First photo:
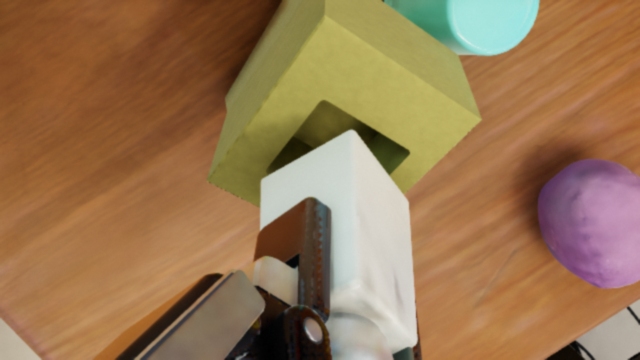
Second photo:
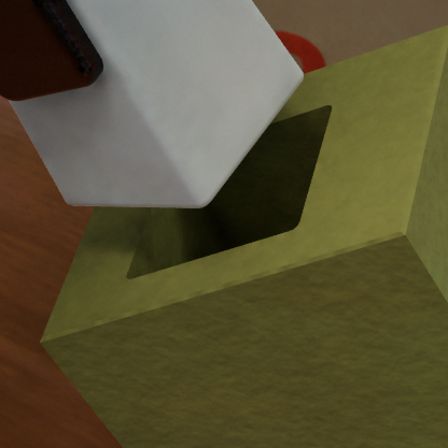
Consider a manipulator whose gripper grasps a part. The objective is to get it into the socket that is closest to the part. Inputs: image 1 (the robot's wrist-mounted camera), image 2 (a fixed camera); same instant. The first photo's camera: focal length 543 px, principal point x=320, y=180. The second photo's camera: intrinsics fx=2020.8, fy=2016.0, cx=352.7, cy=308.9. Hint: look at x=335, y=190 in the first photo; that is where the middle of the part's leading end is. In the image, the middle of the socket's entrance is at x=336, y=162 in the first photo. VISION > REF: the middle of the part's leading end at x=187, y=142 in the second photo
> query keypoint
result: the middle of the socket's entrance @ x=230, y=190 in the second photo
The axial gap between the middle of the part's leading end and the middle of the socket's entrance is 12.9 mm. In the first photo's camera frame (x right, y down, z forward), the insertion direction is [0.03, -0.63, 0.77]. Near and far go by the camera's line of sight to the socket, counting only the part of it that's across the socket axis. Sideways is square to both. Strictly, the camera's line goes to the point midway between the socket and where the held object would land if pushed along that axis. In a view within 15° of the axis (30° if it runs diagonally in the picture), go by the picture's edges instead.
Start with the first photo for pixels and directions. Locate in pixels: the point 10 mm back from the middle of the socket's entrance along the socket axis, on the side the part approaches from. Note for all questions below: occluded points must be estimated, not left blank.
x=336, y=181
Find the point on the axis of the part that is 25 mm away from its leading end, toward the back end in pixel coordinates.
x=337, y=244
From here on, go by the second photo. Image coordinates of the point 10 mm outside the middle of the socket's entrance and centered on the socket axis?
x=202, y=150
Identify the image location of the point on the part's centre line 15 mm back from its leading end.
x=146, y=78
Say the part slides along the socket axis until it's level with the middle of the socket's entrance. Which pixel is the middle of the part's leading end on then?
x=222, y=195
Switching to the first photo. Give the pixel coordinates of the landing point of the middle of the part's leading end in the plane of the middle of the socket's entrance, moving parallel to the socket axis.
x=335, y=166
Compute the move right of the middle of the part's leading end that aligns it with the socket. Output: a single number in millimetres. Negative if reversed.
0.2
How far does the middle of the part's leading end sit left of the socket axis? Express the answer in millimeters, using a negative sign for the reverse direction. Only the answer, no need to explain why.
0.2
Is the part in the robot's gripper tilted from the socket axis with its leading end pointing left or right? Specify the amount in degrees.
1° left
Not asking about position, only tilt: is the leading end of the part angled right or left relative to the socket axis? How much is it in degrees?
1° left
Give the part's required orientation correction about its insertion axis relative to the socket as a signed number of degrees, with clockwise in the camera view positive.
-22°
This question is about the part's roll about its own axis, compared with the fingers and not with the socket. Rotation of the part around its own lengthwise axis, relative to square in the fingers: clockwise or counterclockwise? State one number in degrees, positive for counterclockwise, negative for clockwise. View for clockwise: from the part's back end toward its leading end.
-9
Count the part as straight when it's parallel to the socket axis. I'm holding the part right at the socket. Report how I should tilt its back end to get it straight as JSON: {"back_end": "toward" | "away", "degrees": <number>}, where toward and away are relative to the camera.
{"back_end": "away", "degrees": 2}
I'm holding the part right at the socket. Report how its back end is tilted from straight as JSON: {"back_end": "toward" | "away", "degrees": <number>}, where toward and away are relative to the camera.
{"back_end": "toward", "degrees": 2}
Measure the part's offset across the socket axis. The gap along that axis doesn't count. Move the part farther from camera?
No
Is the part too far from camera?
Yes
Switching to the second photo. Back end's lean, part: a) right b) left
a
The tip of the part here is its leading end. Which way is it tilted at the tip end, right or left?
left
